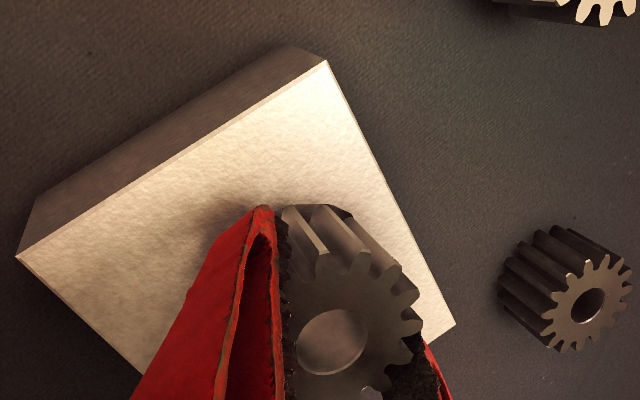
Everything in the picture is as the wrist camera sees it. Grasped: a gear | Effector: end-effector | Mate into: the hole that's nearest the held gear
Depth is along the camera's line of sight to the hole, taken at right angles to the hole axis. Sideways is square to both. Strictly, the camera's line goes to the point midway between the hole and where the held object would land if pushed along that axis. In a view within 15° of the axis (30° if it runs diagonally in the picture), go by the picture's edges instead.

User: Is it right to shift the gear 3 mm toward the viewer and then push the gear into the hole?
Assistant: No. That move goes the wrong way. Swing the gear's back end 3° away from the viewer, pivoting on its leading end. Shift the gear 3 mm away from the viewer. Then slide it straight in.
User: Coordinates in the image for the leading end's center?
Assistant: (297, 282)
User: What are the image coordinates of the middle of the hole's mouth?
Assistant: (300, 284)
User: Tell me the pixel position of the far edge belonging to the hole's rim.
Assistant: (333, 341)
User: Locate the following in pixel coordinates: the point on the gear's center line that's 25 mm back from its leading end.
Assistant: (331, 342)
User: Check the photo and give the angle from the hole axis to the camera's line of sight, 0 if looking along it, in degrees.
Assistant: 37°
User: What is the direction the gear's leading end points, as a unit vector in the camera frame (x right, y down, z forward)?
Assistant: [-0.32, -0.34, 0.88]
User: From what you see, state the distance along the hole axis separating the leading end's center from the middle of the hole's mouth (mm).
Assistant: 3 mm
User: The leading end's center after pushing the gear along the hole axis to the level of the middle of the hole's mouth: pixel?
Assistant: (294, 277)
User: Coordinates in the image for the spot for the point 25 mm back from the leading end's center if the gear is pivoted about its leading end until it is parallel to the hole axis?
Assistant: (333, 346)
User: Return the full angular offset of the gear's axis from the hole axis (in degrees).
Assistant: 3°
